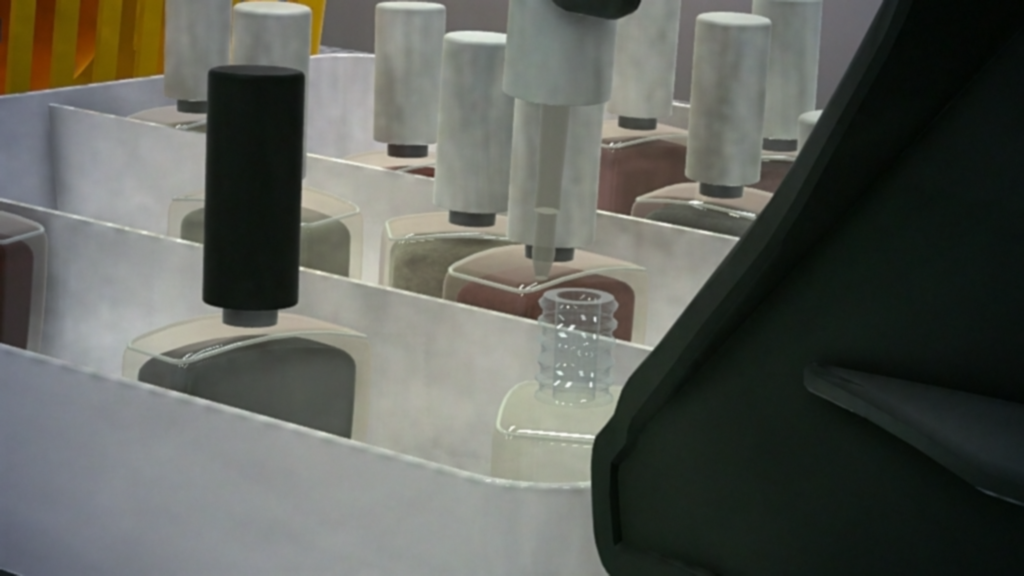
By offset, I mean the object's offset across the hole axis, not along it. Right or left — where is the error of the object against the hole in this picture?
Left
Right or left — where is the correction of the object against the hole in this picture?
Right
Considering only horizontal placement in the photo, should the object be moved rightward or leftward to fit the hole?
It should be moved rightward.
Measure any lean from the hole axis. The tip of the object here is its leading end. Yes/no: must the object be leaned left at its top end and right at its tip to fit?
yes
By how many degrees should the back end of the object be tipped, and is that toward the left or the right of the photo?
2°, toward the left.
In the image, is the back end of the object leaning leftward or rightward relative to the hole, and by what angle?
Rightward, 2°
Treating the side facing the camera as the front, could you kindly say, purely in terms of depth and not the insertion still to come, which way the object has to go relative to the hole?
Toward the back
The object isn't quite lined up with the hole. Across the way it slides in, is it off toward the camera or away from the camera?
toward
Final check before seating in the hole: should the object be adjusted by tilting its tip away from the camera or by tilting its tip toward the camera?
It should be adjusted by tilting its tip 3° toward the camera.
